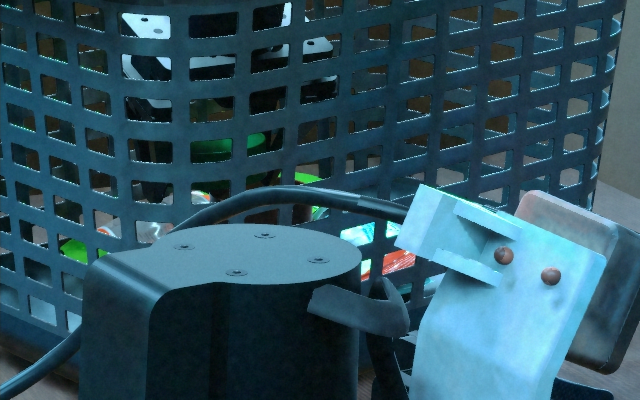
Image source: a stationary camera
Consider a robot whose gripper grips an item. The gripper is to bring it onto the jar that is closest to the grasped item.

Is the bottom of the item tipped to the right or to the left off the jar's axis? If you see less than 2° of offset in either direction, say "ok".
ok
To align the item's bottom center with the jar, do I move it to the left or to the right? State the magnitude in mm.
right, 29 mm
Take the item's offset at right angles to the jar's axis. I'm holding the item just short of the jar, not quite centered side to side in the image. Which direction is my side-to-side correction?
Rightward.
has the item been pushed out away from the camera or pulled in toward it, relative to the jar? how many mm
pulled in toward the camera, 14 mm
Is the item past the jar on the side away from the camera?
No
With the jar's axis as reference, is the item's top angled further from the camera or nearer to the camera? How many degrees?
further, 1°
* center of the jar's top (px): [260, 190]
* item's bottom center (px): [208, 174]
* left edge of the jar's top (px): [208, 190]
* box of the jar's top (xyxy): [209, 175, 312, 205]
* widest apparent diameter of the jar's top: 103 px
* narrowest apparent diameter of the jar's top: 29 px
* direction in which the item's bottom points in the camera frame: [0.02, 0.96, 0.27]
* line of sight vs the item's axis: 75°
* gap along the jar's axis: 14 mm
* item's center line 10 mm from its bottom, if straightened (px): [208, 157]
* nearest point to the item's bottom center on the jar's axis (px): [260, 167]
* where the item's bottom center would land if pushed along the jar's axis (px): [209, 197]
